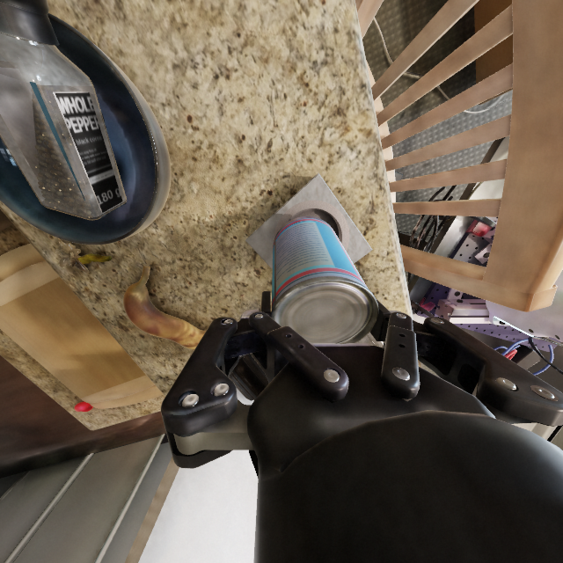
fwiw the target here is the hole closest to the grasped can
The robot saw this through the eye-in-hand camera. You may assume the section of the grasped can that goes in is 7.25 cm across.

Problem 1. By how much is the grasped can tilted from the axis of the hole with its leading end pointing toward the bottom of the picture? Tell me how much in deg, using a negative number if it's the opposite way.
-14.5
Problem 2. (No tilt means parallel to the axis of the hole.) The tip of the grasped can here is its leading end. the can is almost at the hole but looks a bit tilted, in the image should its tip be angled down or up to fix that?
its tip should be angled down.
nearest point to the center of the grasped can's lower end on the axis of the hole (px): (313, 243)
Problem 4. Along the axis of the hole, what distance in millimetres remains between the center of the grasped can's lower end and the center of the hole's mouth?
Can't tell exactly from nearly end-on: about 11 to 37 mm. A look from the side would settle it.
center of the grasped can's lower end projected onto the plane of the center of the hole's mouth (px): (303, 243)
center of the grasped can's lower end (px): (304, 247)
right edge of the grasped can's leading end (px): (335, 246)
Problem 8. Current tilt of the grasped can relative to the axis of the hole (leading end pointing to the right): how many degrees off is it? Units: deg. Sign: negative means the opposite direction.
-2.4
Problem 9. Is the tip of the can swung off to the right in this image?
No.
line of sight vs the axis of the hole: 13.1 degrees
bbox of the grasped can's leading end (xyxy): [273, 215, 335, 272]
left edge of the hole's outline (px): (281, 240)
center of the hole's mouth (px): (311, 240)
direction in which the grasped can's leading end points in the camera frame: [-0.03, -0.60, 0.80]
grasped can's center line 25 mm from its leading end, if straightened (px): (306, 252)
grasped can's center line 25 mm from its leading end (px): (307, 258)
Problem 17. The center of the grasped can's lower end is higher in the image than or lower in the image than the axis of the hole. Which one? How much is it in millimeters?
lower, 4 mm
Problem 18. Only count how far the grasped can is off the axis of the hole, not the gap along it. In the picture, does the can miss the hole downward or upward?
It misses downward in the picture.
